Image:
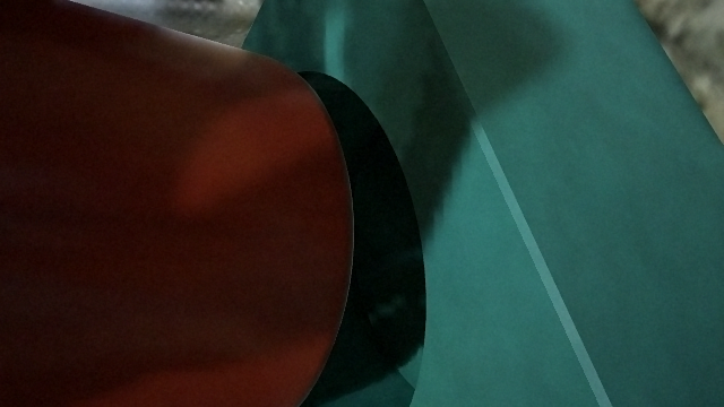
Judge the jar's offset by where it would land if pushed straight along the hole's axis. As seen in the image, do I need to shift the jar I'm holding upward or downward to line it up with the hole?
downward
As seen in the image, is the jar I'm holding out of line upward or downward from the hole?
upward
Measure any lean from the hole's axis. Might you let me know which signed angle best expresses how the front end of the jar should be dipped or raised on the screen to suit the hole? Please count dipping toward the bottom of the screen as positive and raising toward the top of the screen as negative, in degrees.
-8°
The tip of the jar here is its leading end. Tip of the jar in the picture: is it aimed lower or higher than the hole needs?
lower
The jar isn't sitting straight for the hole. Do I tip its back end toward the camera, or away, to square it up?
Away
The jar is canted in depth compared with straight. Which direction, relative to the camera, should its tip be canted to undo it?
Toward the camera
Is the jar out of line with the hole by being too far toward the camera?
No
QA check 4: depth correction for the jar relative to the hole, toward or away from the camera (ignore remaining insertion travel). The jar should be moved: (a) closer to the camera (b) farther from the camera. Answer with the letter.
a
